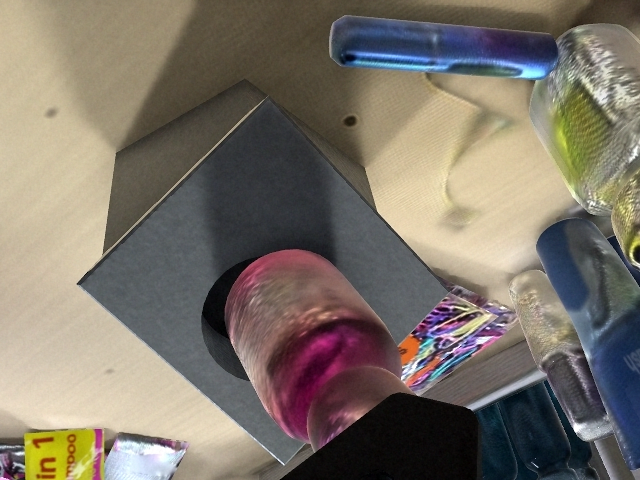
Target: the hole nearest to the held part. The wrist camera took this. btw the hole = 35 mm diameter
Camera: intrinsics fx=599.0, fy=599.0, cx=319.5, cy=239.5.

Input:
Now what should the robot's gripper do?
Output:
Swing the held part's tail end 7° left and 12° up in the image, pivoting on its leading end. Move the held part 3.8 mm left and 5.4 mm down in the image. Then guide it straight in.
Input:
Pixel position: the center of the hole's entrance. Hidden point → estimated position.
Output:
[267, 320]
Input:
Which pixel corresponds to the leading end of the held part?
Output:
[283, 302]
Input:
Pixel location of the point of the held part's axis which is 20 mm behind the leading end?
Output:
[306, 337]
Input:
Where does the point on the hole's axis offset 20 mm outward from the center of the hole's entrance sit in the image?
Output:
[278, 340]
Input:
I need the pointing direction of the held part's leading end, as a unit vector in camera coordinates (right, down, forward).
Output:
[-0.33, -0.32, 0.89]
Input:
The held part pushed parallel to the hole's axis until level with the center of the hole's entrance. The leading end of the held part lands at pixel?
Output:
[281, 299]
